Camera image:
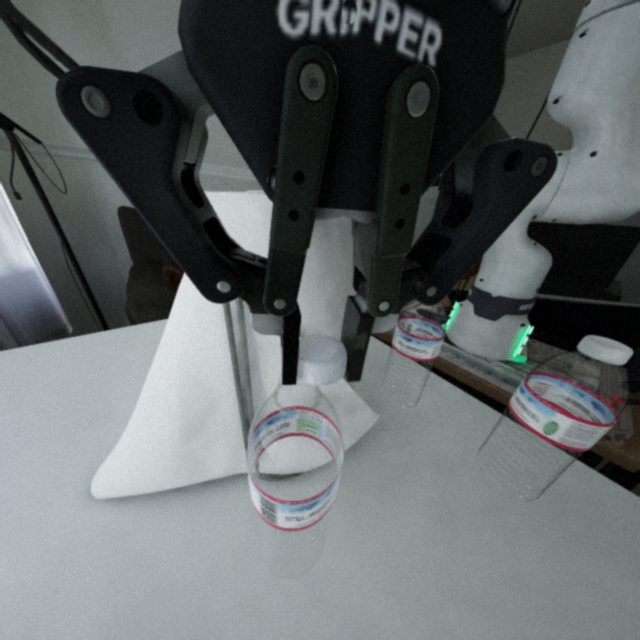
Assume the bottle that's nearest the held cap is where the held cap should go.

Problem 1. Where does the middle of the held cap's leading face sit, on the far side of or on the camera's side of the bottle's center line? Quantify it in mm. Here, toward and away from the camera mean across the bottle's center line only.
2 mm to the camera's side

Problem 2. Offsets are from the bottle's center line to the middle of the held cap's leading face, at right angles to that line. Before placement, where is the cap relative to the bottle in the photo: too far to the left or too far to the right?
It's too far to the right.

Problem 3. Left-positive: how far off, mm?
-11 mm
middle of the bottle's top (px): (298, 380)
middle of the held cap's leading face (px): (318, 366)
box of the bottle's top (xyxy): [278, 367, 318, 395]
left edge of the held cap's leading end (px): (291, 364)
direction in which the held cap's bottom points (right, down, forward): [-0.07, 0.88, 0.48]
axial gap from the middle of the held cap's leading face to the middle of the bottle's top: 12 mm
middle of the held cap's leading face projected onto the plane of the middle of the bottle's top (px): (317, 383)
